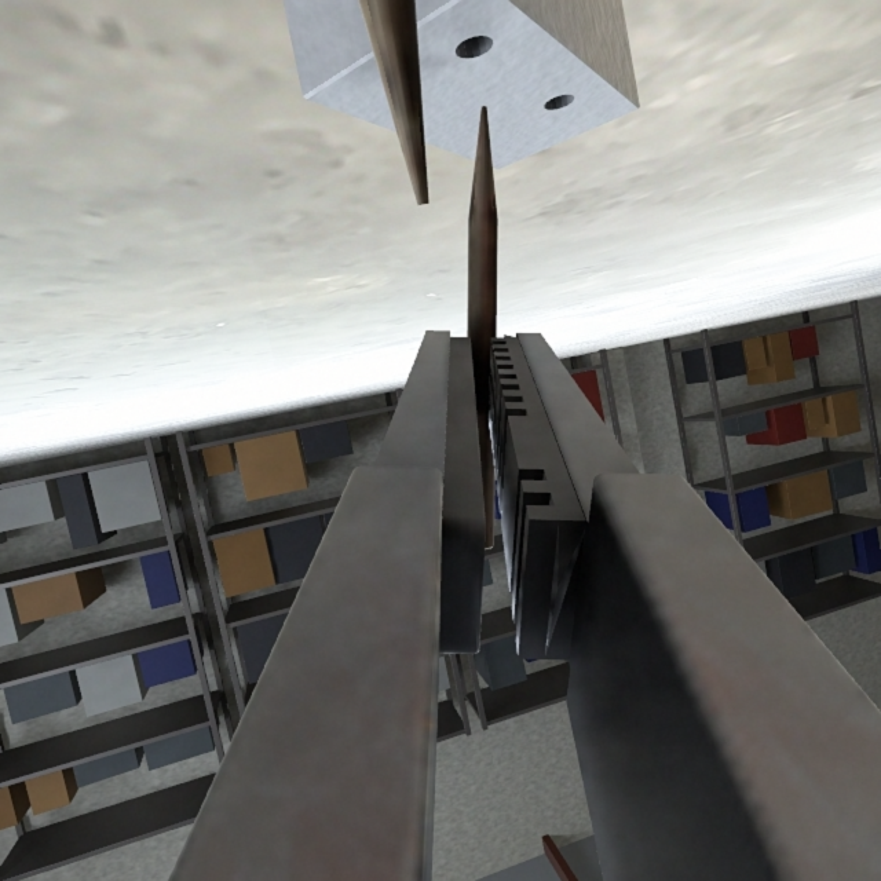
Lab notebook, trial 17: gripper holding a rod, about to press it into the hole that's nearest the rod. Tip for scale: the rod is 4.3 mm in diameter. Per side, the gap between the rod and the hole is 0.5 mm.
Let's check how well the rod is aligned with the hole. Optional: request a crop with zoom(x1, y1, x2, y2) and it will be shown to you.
zoom(280, 0, 660, 380)
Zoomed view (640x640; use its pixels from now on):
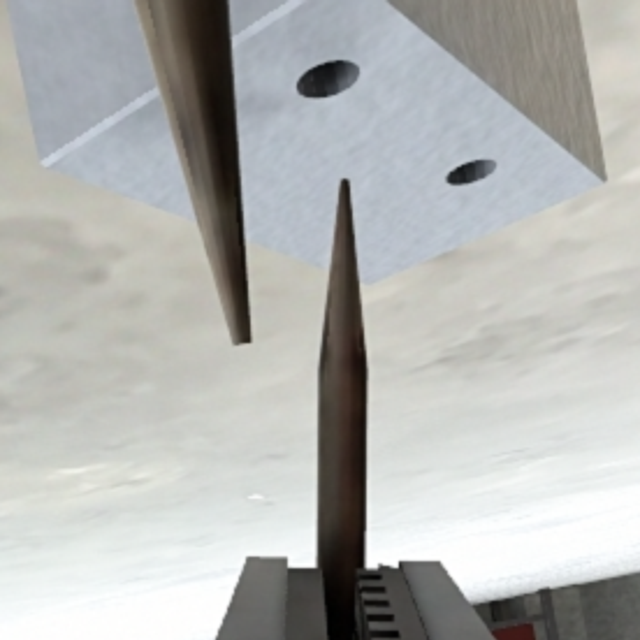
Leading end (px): (344, 180)
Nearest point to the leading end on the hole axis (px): (343, 163)

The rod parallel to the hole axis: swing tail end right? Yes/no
Yes

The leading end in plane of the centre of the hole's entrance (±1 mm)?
No
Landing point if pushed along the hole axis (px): (329, 100)
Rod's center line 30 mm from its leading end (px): (341, 531)
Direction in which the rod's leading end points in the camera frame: [0.01, -1.00, -0.07]
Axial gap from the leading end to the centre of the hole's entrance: 7 mm

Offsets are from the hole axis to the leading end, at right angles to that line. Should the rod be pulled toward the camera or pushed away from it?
pulled
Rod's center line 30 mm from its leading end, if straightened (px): (409, 524)
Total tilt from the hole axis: 12°
